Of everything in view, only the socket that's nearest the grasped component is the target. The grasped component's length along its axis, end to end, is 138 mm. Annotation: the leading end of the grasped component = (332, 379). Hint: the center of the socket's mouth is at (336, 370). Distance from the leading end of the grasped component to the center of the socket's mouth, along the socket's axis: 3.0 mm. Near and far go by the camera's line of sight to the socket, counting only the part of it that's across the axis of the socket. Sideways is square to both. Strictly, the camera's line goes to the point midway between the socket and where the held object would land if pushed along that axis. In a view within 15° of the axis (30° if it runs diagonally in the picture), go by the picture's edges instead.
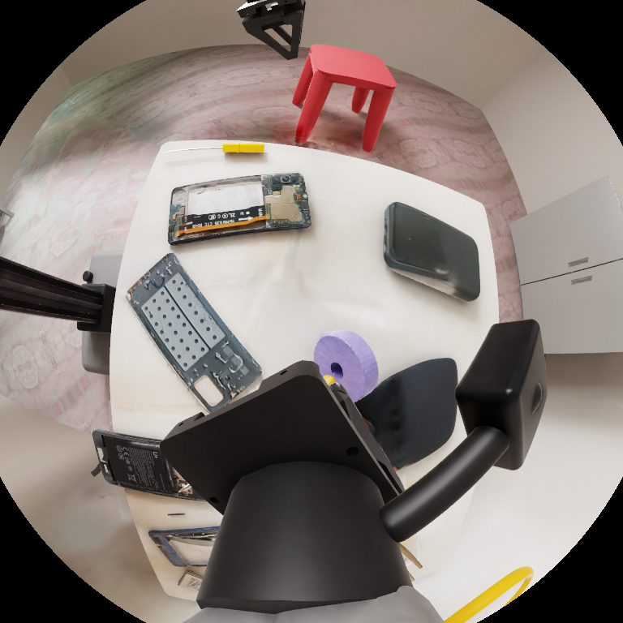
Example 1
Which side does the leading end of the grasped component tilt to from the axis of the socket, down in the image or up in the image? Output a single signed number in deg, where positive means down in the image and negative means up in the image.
-13
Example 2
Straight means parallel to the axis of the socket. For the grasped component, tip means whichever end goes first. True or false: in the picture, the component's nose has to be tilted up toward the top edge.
False
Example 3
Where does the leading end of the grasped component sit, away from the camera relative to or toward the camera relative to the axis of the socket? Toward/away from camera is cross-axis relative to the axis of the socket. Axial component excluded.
away
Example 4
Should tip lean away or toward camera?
away
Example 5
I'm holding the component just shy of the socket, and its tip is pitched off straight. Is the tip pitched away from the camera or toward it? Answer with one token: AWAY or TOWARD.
TOWARD
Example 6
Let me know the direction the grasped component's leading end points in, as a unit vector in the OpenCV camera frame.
[0.73, -0.47, 0.50]
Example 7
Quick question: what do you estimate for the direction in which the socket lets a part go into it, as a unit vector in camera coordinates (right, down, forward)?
[0.78, -0.21, 0.59]
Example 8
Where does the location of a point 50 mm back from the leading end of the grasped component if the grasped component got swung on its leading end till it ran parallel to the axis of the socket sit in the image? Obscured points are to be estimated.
(275, 407)
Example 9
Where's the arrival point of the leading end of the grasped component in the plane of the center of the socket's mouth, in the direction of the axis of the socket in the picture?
(335, 378)
